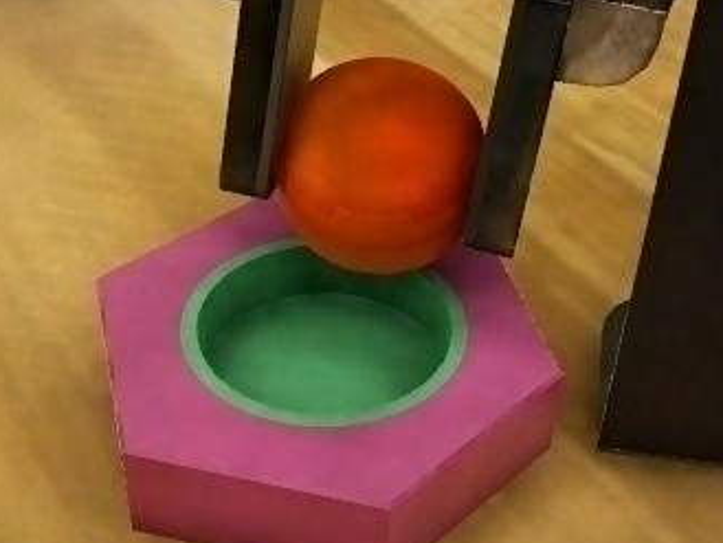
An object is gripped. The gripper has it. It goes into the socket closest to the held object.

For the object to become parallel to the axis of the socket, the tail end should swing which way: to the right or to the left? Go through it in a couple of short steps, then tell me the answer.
Bottom at (381, 183)
10 mm back along its center line: (381, 149)
If it were straight, that would be at (384, 126)
The difference has a component of 3.0 px to the left
At about 7.19 px/mm, that's 3.0 / 7.19 = 0.4 mm
Its tail end leans asin(0.4 / 10) = 2° that way, so its bottom points to the right
=> Right
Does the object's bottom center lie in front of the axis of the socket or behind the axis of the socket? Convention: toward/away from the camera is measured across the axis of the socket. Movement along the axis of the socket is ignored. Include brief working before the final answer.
Bottom at (381, 183), socket at (326, 323)
Gap along the axis ≈ 11.1 mm
Pushed straight in, it lands at (379, 243)
Its miss has a component of 80.6 px away from the viewer
Scale that way ≈ 4.4 px/mm
Offset = 80.6 / 4.4 = 18.3 mm
=> Behind
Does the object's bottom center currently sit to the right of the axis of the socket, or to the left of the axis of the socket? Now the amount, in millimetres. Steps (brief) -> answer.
Bottom at (381, 183), socket at (326, 323)
Gap along the axis ≈ 11.1 mm
Pushed straight in, it lands at (379, 243)
Its miss has a component of 49.9 px to the right
Scale that way ≈ 6.91 px/mm
Offset = 49.9 / 6.91 = 7.2 mm
=> Right, 7.2 mm
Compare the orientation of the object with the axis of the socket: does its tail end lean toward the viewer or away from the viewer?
Toward
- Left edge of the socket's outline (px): (197, 319)
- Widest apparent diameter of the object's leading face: 203 px
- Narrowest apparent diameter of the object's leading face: 177 px
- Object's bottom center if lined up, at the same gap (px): (327, 261)
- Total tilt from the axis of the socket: 26°
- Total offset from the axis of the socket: 19.7 mm
